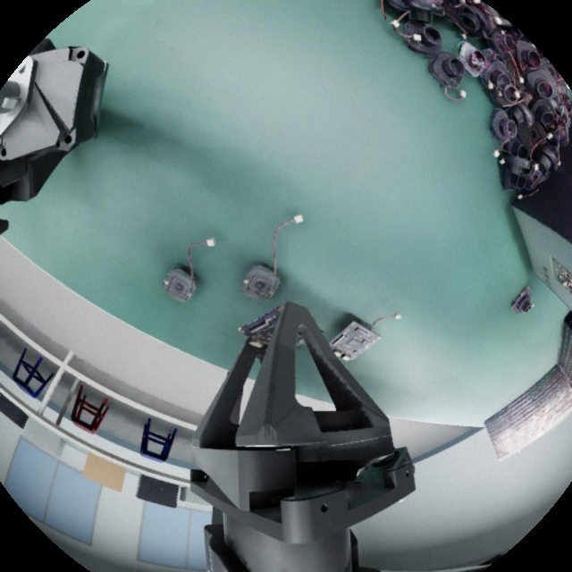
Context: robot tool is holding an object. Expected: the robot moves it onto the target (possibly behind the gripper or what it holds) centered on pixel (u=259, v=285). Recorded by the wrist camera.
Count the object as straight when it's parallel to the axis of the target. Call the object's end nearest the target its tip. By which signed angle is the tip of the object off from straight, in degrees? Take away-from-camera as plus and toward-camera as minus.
-12°
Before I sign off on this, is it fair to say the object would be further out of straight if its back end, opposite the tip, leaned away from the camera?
Yes
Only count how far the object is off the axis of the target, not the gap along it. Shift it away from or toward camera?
Toward
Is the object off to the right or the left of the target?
It's off to the right.
